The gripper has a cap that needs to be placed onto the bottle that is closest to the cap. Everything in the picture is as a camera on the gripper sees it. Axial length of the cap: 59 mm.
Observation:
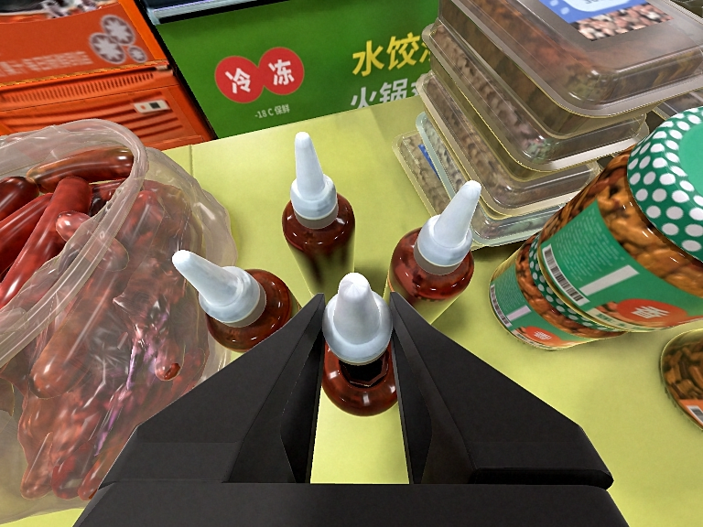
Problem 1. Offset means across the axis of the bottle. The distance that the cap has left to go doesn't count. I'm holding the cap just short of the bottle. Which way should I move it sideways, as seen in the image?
Right.
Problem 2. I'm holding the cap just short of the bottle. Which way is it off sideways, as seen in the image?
Left.
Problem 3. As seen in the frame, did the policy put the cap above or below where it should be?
Above
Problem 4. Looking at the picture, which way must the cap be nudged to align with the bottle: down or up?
Down
